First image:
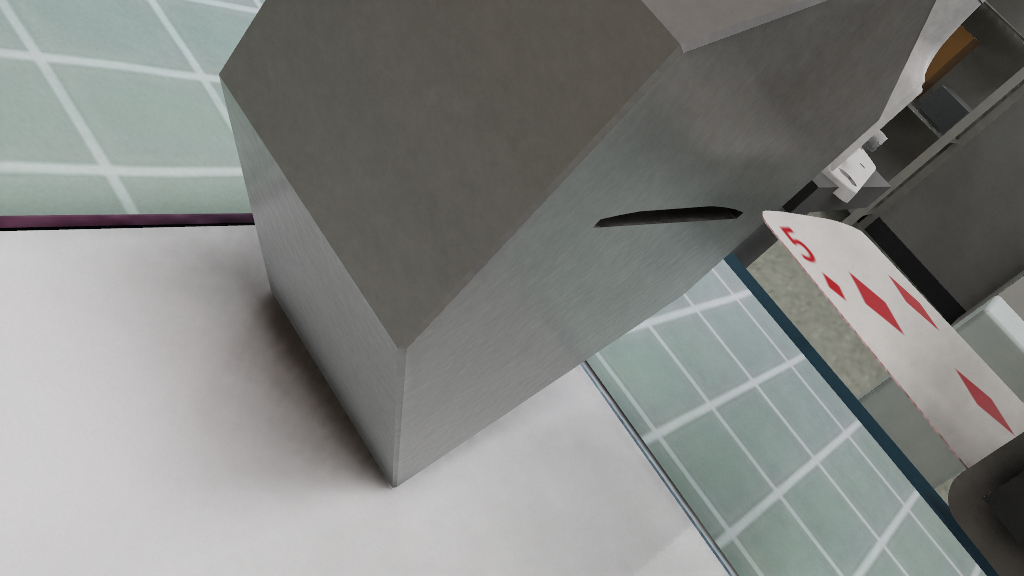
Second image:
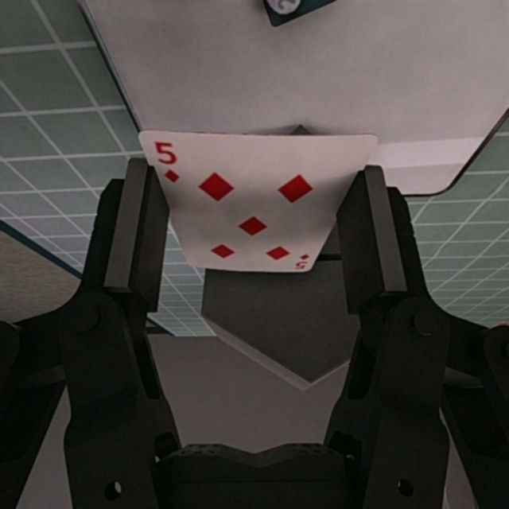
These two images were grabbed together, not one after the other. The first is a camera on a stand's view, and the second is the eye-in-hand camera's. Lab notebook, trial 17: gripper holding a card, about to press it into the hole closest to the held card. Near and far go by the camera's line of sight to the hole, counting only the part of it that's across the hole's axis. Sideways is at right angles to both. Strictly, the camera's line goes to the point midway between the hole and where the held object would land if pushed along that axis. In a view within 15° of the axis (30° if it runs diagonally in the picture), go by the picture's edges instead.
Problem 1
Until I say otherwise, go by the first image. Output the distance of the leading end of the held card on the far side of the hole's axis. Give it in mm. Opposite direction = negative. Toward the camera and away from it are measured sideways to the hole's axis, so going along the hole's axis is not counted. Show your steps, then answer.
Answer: The first image: leading end at (818, 220), hole at (683, 214)
The second image: leading end at (248, 269), hole at (306, 258)
Let g be the gap along the axis, d the offset away from the first image's camera, and s the offset to the right in the first image
s ≈ 17.4 mm
In the first image it looks 16.7 mm out along the axis: 0.97 g + 0.26 d - 0.01 s = 16.7
In the second image it looks -24.5 mm across the axis (right is positive): -1.0 d - 0.07 s = -24.5
Solving: g = 11.2 mm, d = 23.3 mm
Answer: 23.3
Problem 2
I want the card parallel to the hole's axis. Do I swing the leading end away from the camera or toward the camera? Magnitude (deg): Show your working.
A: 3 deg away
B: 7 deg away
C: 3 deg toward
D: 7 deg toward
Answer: If it were straight, the card would be seen about 80° from end-on
It's seen about 73° from end-on
Its back end leans 80 - 73 = 7° toward the camera, so its leading end points away from the camera
Answer: D
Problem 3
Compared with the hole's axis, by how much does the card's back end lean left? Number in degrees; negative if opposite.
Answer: 0
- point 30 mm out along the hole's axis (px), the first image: (795, 351)
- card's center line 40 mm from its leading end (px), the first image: (969, 390)
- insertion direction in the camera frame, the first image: [-0.56, -0.77, 0.31]
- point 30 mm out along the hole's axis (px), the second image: (311, 228)
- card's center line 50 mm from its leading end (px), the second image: (254, 213)
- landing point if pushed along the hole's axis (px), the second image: (250, 278)
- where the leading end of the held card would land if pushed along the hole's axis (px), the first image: (779, 176)
